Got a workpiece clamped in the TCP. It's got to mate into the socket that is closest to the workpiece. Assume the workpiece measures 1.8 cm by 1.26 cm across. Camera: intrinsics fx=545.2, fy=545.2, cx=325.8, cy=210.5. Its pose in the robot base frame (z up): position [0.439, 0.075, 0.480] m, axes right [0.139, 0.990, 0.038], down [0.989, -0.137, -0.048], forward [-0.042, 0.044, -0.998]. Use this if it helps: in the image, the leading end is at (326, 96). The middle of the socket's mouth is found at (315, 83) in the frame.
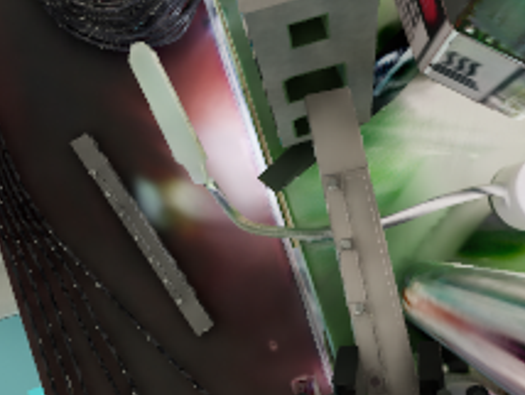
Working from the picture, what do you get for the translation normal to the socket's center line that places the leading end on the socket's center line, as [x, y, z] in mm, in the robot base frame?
[0.4, -2.5, -0.1]

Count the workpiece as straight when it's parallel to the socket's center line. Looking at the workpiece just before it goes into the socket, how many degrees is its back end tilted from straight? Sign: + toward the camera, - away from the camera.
-4.3°

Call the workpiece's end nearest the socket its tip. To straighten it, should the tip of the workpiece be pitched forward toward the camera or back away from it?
The tip should be pitched back away from the camera.

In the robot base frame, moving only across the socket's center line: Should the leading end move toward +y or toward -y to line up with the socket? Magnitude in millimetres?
-y, 2.5 mm

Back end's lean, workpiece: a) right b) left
b

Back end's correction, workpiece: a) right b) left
a

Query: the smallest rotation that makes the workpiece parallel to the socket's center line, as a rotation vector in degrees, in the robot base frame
[-1, -5, 5]

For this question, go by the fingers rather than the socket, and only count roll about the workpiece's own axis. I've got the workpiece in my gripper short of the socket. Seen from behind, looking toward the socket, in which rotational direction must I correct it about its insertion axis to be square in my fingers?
Counter-clockwise

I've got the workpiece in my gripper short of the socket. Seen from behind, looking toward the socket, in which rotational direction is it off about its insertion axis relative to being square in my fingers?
Clockwise

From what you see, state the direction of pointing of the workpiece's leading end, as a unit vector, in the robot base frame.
[-0.98, -0.06, -0.17]

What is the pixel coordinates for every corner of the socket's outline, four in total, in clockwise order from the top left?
(284, 79), (343, 62), (344, 86), (289, 102)

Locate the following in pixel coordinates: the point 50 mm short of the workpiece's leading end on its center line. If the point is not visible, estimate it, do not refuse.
(354, 219)

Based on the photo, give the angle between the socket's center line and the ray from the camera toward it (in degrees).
60.5°

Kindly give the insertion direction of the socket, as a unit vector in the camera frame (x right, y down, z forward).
[-0.30, -0.91, 0.29]

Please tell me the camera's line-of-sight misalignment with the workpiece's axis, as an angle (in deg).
66.5°

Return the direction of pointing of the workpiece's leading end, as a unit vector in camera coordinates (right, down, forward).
[-0.20, -0.96, 0.21]

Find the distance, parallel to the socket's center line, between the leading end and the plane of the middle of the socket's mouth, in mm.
7.1 mm

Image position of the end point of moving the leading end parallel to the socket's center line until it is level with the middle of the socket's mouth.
(321, 81)
